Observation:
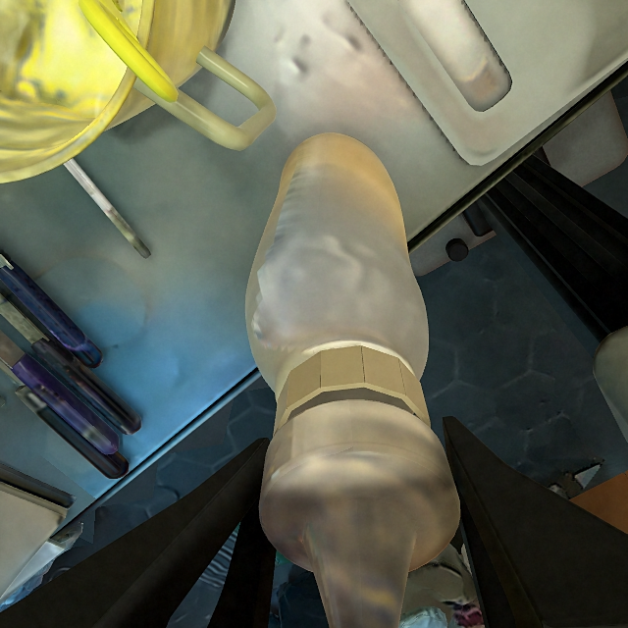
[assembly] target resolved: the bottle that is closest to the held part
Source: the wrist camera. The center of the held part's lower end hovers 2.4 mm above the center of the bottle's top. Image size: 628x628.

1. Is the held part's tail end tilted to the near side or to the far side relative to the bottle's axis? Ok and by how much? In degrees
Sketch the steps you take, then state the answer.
If it were straight, the held part would be seen about 48° from end-on
It's seen about 48° from end-on
Its tail end leans 48 - 48 = 0°
So: 0 deg
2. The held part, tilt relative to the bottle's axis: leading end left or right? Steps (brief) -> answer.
Leading end at (354, 464)
30 mm back along its center line: (352, 583)
If it were straight, that would be at (361, 584)
The difference has a component of 9.1 px left
At about 5.18 px/mm, that's 9.1 / 5.18 = 1.8 mm
Its tail end leans asin(1.8 / 30) = 3° that way, so its leading end points right
So: right
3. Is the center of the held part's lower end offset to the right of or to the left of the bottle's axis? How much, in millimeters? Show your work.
Leading end at (354, 464), bottle at (352, 445)
Gap along the axis ≈ 2.4 mm
Pushed straight on, it lands at (353, 456)
Its miss has a component of 0.5 px right
Scale that way ≈ 4.05 px/mm
Offset = 0.5 / 4.05 = 0.1 mm
So: right, 0.1 mm
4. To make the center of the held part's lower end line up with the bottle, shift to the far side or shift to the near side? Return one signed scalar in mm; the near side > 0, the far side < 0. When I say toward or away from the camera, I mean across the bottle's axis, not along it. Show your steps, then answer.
Leading end at (354, 464), bottle at (352, 445)
Gap along the axis ≈ 2.4 mm
Pushed straight on, it lands at (353, 456)
Its miss has a component of 11.6 px to the far side
Scale that way ≈ 2.89 px/mm
Offset = 11.6 / 2.89 = 4.0 mm
So: +4.0
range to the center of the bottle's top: 12.6 cm
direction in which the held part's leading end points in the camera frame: [0.08, -0.51, 0.86]
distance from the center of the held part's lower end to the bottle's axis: 4.0 mm
